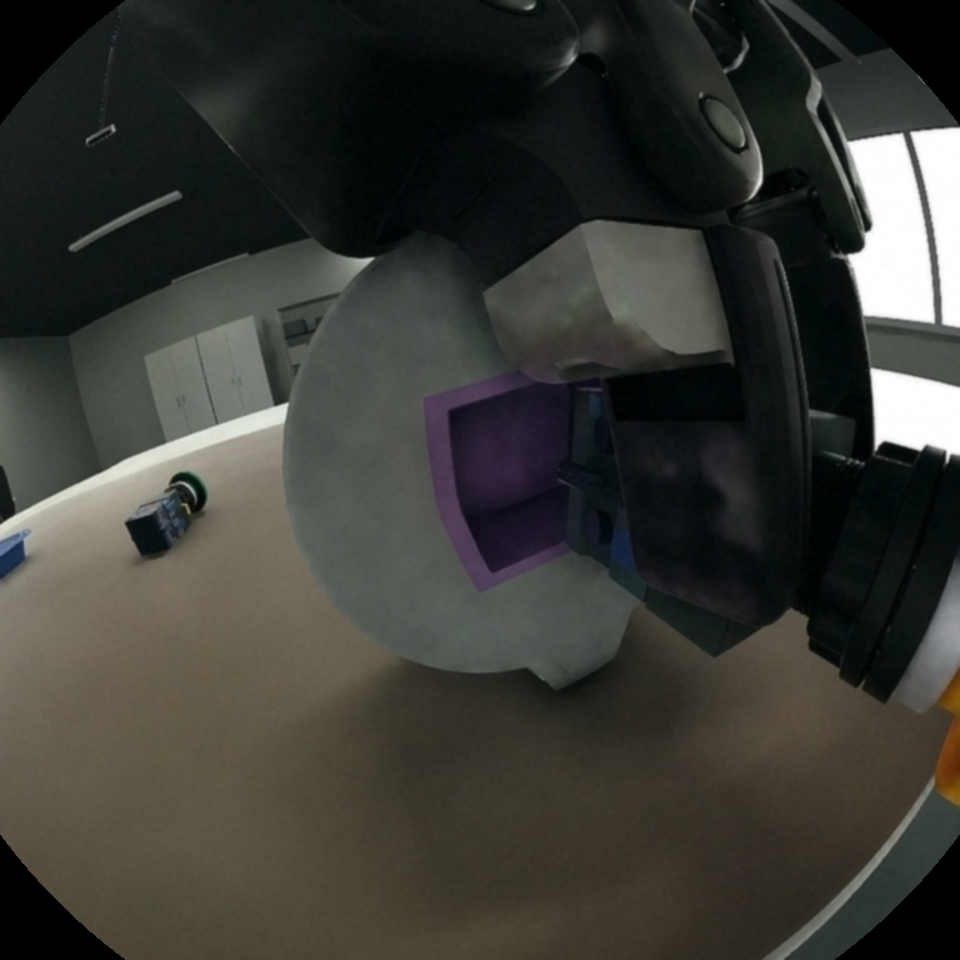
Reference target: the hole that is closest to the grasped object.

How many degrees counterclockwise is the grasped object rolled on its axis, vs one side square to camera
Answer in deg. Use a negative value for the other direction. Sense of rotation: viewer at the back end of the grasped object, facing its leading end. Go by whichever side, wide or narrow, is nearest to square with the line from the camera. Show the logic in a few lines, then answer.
Across its leading end, its midline runs from (621,526) to (633,389)
Square to the camera, that would run from (605,526) to (649,393)
So it's rolled about 18° counterclockwise
Answer: 18
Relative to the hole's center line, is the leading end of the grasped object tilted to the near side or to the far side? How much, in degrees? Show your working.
If it were straight, the grasped object would be seen about 44° from end-on
It's seen about 44° from end-on
Its back end leans 44 - 44 = 0°
Answer: 0°
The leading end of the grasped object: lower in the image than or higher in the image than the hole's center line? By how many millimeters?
5.7 mm higher
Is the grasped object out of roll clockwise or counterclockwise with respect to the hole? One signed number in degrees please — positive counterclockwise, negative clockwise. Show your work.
Across its leading end, its midline runs from (621,526) to (633,389)
Matched to the hole, that would run from (633,521) to (619,391)
So it's rolled about 15° clockwise
Answer: -15
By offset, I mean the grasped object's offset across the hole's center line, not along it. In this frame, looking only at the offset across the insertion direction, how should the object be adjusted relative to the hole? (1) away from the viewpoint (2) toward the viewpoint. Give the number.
2
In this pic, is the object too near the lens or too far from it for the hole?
Too far
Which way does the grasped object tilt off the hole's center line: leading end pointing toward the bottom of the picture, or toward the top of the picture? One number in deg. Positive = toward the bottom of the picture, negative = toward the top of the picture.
0
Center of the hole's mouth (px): (559,465)
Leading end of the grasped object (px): (628,460)
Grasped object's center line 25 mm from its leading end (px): (731,497)
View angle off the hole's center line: 35°
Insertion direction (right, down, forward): [-0.36, -0.27, 0.89]
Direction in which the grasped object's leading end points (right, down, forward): [-0.37, -0.26, 0.89]
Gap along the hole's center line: 1.3 mm
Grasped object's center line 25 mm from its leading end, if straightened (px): (730,498)
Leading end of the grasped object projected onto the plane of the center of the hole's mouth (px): (624,458)
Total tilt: 0°
